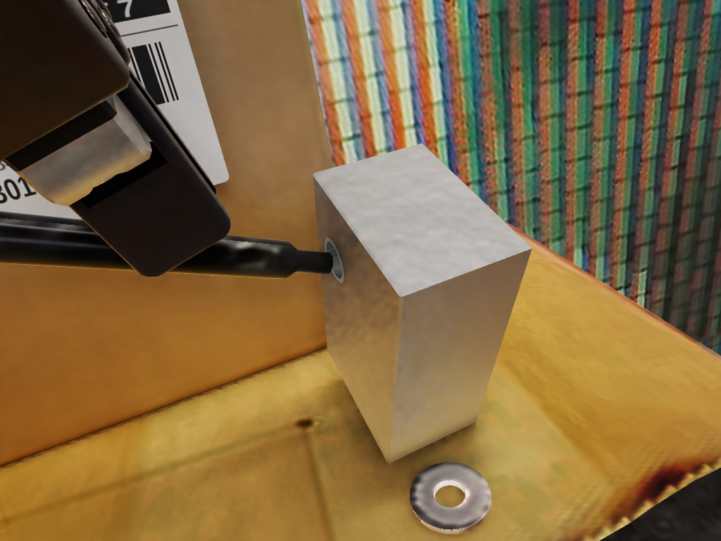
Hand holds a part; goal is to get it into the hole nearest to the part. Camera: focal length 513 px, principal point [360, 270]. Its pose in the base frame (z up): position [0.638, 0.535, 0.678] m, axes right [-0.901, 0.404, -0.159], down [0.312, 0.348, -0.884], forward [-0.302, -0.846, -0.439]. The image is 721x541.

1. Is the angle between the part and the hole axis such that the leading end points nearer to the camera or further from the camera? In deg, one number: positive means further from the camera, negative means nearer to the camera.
19
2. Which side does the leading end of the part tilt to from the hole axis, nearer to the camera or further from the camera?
Further
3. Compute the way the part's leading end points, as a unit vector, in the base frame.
[-0.89, -0.14, -0.44]
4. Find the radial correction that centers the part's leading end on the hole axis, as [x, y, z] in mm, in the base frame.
[0.0, 0.1, 0.3]
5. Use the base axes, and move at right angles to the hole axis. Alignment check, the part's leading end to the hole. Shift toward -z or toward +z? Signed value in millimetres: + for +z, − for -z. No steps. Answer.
0.3
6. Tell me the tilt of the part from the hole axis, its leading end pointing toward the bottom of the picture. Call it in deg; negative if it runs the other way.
20
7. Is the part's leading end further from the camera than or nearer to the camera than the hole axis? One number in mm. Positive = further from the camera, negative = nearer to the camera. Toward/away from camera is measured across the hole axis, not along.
0.2
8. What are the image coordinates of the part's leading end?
[327, 263]
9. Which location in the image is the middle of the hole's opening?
[334, 260]
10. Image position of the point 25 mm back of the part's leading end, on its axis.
[240, 256]
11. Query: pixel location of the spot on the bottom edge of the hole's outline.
[340, 278]
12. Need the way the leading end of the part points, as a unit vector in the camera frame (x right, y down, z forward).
[0.82, 0.06, 0.58]
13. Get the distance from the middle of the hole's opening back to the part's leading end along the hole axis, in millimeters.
2.0
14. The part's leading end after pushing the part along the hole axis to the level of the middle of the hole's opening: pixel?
[334, 261]
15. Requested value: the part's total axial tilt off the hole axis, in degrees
27
